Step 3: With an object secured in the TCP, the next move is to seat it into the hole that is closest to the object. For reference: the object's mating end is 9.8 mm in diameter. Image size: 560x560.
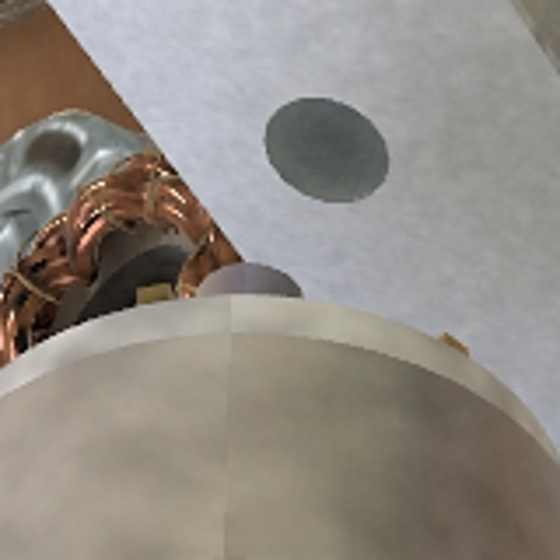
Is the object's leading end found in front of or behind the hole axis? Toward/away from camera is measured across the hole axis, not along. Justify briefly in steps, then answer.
Leading end at [248, 305], hole at [326, 151]
Gap along the axis ≈ 26.9 mm
Pushed straight in, it lands at [334, 131]
Its miss has a component of 21.4 px toward the viewer
Scale that way ≈ 7.76 px/mm
Offset = 21.4 / 7.76 = 2.8 mm
=> in front

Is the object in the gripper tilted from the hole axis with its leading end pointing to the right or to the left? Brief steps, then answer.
Leading end at [248, 305]
20 mm back along its center line: [246, 471]
If it were straight, that would be at [171, 462]
The difference has a component of 71.2 px to the right
At about 12.41 px/mm, that's 71.2 / 12.41 = 5.7 mm
Its tail end leans asin(5.7 / 20) = 17° that way, so its leading end points to the left
=> left

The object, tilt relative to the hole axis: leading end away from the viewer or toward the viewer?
away
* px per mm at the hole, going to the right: 10.1
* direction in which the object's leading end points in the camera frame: [0.04, -0.60, 0.80]
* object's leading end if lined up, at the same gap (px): [240, 325]
